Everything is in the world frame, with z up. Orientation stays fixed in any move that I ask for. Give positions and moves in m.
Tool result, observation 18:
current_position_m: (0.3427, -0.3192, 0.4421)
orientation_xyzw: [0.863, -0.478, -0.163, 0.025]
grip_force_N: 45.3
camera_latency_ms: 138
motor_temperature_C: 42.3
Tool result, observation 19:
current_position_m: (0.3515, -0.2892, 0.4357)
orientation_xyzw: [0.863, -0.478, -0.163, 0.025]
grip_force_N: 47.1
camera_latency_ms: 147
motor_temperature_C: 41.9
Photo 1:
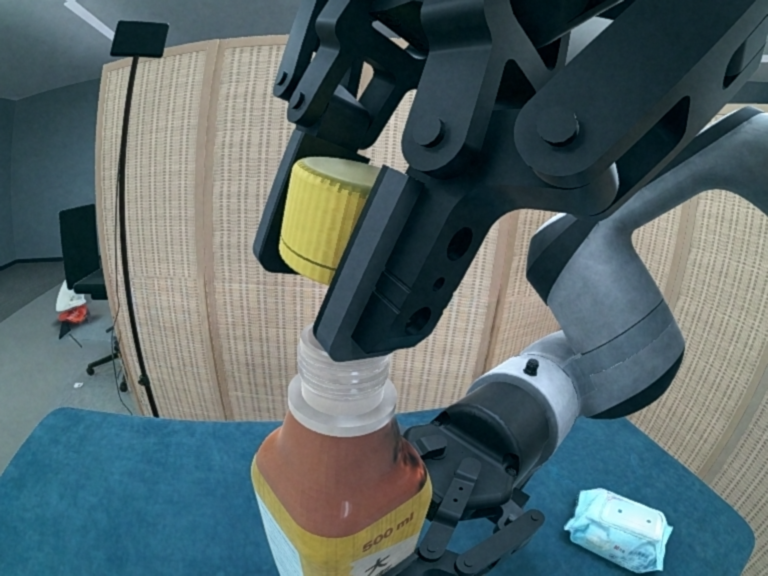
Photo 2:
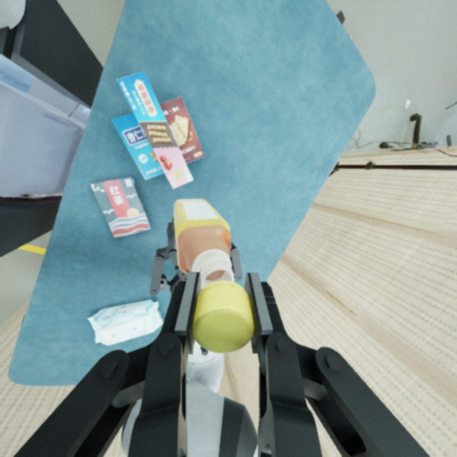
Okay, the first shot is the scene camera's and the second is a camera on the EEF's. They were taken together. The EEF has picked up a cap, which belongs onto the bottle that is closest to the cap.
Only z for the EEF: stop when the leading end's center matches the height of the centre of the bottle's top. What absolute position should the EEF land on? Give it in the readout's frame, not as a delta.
(0.3515, -0.2892, 0.4124)
